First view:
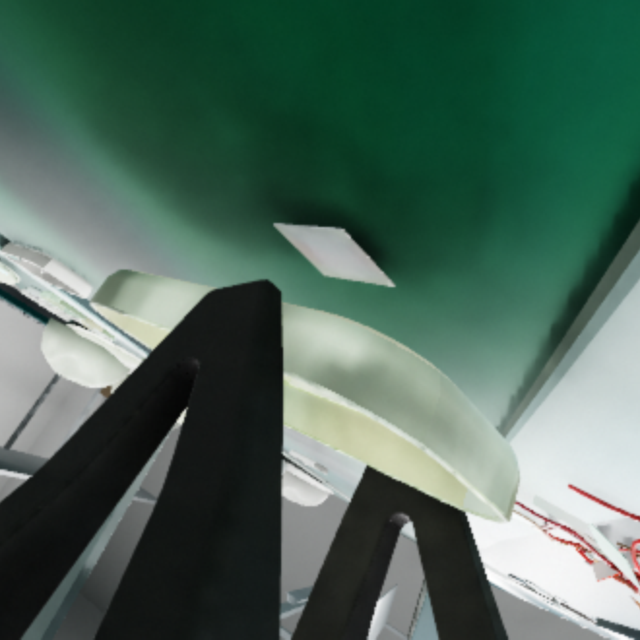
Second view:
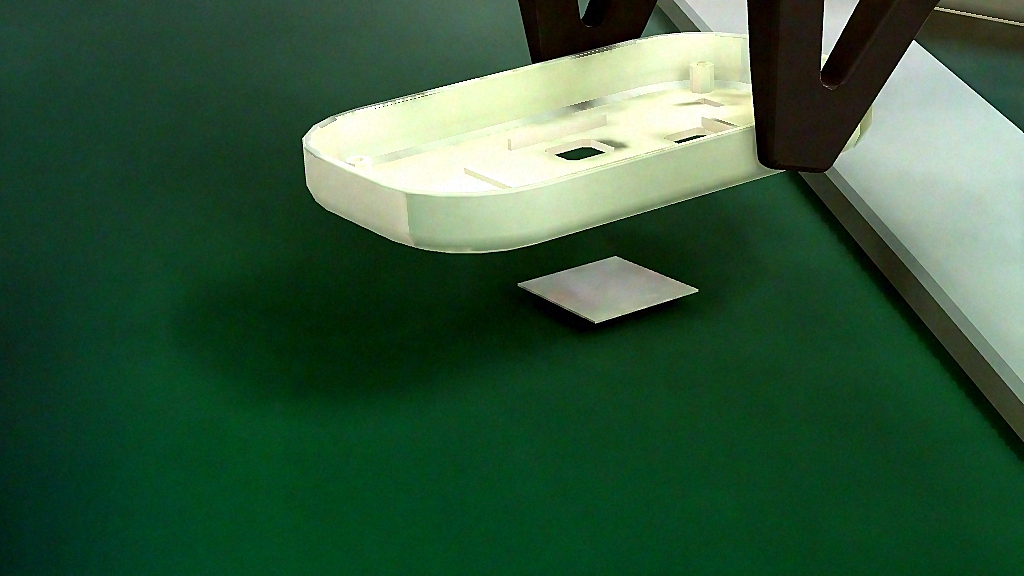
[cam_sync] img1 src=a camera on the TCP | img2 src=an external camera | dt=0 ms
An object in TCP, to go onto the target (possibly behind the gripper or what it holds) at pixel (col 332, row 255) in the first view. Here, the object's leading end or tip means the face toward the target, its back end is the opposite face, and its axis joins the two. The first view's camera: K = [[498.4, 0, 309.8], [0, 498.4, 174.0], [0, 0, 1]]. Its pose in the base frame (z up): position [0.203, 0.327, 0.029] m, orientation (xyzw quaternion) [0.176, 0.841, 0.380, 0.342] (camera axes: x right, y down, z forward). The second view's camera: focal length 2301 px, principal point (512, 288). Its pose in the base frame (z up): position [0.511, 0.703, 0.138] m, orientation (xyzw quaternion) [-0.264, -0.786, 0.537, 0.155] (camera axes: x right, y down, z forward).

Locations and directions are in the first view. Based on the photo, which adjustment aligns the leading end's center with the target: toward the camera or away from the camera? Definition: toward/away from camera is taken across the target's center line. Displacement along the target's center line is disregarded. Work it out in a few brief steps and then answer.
The first view: leading end at (281, 346), target at (332, 255)
The second view: leading end at (595, 166), target at (606, 286)
Let g be the gap along the axis, d the offset away from the first view's camera, and s the offset to the right in the first view
s ≈ -1.0 mm
In the first view it looks 22.7 mm out along the axis: 0.93 g + 0.37 d = 22.7
In the second view it looks 20.6 mm out along the axis: 0.93 g - 0.37 d - 0.06 s = 20.6
Solving: g = 23.2 mm, d = 2.9 mm
So: Toward

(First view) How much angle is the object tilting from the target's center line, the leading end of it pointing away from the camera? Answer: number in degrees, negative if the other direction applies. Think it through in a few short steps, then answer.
If it were straight, the object would be seen about 80° from end-on
It's seen about 79° from end-on
Its back end leans 80 - 79 = 1° toward the camera, so its leading end points away from the camera
So: 1
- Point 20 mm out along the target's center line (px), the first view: (293, 332)
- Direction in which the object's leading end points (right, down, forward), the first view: [0.45, -0.75, 0.48]
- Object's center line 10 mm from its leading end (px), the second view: (592, 110)
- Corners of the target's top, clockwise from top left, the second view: (516, 284), (616, 253), (697, 289), (595, 322)
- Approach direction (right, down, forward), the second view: [0.04, 0.93, 0.38]
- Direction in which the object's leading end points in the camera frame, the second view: [0.05, 0.93, 0.36]
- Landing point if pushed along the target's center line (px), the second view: (598, 292)
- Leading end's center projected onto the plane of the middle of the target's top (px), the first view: (326, 257)

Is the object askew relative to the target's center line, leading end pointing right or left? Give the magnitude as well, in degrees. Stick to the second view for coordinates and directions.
1° right

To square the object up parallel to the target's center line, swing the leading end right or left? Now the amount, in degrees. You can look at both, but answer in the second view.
1° left
